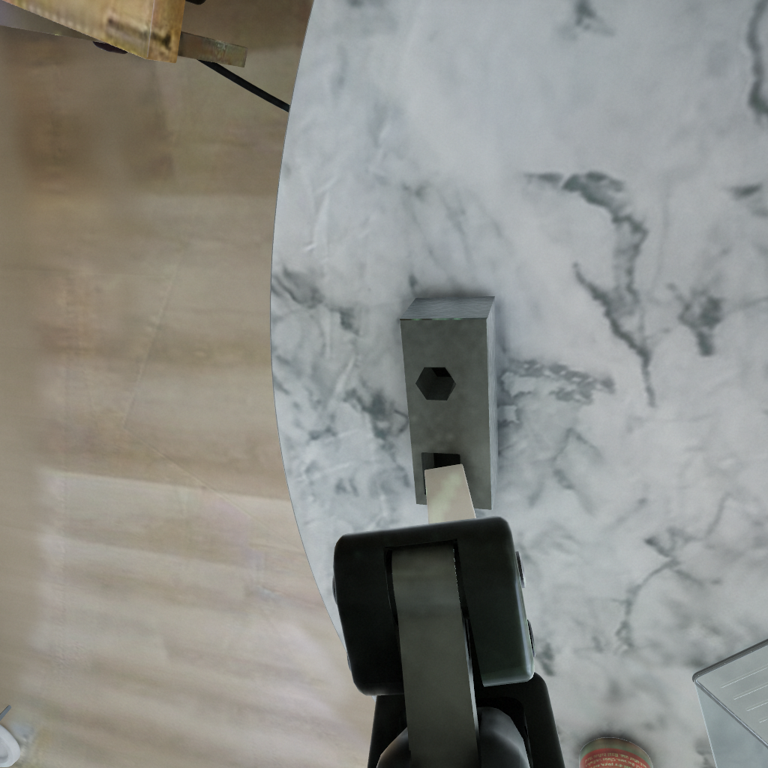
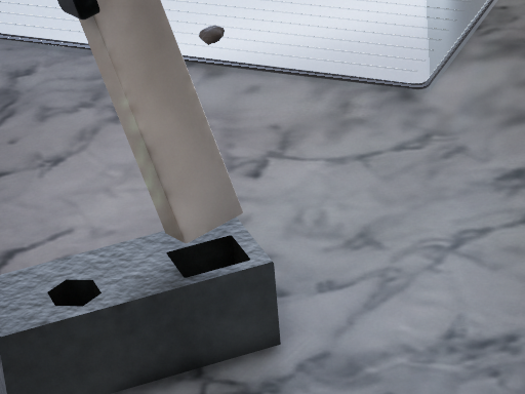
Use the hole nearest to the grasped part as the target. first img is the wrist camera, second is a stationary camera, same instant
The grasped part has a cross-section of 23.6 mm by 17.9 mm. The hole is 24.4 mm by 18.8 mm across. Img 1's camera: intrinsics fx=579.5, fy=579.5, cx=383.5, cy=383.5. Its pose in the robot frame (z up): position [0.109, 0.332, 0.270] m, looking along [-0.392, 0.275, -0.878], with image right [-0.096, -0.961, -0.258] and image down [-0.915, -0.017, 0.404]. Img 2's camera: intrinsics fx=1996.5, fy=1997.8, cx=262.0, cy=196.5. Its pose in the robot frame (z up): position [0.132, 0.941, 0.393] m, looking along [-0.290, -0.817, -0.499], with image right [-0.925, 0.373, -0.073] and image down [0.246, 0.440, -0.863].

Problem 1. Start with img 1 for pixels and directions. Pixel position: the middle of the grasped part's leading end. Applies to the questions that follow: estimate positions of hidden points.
[447, 489]
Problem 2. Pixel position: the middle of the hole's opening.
[441, 475]
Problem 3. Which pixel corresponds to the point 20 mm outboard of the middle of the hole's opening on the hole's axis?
[434, 498]
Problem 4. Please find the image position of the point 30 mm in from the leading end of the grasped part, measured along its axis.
[451, 517]
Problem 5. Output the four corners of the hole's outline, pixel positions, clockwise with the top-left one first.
[421, 452], [459, 454], [462, 497], [424, 494]
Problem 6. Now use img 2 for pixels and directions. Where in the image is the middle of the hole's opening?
[208, 256]
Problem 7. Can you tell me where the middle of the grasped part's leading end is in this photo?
[204, 224]
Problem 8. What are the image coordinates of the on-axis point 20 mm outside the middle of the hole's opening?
[203, 206]
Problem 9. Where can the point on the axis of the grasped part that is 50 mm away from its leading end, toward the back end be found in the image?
[152, 93]
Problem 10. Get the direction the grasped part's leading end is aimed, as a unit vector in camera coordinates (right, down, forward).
[0.34, 0.88, 0.35]
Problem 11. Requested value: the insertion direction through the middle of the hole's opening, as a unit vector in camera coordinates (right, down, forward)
[0.07, 0.86, 0.50]
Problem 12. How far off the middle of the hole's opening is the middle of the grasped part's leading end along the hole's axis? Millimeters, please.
10.2 mm
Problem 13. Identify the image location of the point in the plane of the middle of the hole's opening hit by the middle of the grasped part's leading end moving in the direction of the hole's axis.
[207, 249]
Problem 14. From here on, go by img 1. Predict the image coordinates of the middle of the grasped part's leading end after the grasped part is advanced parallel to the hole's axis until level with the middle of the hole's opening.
[450, 477]
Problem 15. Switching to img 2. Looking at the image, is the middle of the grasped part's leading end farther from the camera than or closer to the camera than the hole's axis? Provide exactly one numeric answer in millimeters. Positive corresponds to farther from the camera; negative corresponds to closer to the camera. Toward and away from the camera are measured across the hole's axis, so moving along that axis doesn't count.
4.6
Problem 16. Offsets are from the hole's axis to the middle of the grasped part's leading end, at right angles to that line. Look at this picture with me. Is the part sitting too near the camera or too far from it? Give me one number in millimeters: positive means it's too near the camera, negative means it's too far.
-4.6 mm
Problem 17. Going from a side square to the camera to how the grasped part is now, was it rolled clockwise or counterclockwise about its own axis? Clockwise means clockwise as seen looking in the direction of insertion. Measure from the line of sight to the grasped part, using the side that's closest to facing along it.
counterclockwise
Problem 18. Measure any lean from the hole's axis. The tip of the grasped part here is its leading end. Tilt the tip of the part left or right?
Left
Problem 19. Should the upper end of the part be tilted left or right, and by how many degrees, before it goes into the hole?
Right, 15 degrees
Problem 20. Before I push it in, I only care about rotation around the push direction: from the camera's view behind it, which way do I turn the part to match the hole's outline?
Clockwise
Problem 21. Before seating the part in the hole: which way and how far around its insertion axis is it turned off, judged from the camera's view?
counterclockwise 7°
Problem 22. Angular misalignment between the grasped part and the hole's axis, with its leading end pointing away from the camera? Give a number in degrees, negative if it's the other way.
-10
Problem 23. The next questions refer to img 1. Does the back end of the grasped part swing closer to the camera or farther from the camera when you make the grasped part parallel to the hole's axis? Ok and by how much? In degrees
farther, 15°
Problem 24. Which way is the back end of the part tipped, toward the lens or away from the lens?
Toward the lens
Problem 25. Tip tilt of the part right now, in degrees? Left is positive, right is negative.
+9°
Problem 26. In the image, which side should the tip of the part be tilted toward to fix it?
Right
